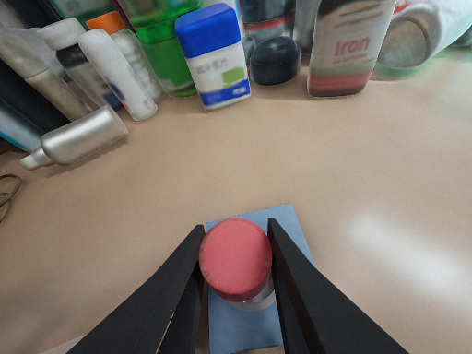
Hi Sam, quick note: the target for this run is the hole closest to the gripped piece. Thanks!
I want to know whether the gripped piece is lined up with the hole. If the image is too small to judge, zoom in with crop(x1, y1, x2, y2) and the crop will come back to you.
crop(160, 180, 310, 330)
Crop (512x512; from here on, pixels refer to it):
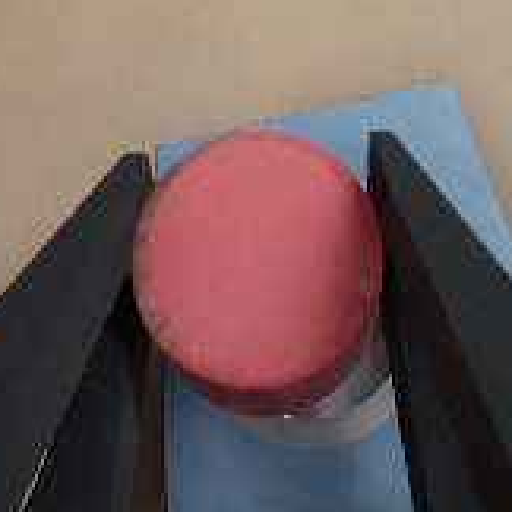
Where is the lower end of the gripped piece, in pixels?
(264, 281)
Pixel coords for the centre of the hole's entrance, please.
(304, 294)
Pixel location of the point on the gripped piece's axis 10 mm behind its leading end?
(259, 259)
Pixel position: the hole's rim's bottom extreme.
(310, 420)
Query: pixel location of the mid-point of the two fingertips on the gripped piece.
(259, 171)
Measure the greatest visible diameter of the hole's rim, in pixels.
228 px
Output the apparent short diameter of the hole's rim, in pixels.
204 px
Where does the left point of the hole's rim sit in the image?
(206, 299)
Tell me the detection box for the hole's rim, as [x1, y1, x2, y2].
[206, 192, 410, 419]
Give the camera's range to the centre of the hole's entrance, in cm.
11.2 cm
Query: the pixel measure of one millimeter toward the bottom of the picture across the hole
6.7
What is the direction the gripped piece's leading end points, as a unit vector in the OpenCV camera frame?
[0.08, 0.66, 0.75]
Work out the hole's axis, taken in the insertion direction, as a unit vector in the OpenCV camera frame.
[0.23, 0.59, 0.78]
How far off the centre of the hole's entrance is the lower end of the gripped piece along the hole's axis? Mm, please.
Can't tell exactly from nearly end-on: roughly 12 to 25 mm. A side view would help.
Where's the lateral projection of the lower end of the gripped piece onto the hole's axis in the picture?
(286, 273)
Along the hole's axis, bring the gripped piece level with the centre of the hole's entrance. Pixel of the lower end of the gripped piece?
(285, 301)
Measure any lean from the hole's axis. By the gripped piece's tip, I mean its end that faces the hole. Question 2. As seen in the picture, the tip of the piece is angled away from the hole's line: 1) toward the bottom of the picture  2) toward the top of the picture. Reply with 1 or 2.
1
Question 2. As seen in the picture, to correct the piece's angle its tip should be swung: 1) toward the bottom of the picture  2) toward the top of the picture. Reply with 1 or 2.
2
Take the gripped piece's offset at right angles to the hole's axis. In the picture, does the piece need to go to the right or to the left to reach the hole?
It needs to go to the right.
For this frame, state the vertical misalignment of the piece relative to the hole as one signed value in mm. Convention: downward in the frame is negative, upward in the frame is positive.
-1.0 mm
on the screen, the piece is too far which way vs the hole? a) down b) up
a
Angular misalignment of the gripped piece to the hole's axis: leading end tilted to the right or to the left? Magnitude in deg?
left, 9 degrees
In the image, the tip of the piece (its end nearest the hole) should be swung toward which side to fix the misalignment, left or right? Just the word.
right
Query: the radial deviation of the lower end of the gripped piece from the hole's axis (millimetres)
3.4 mm
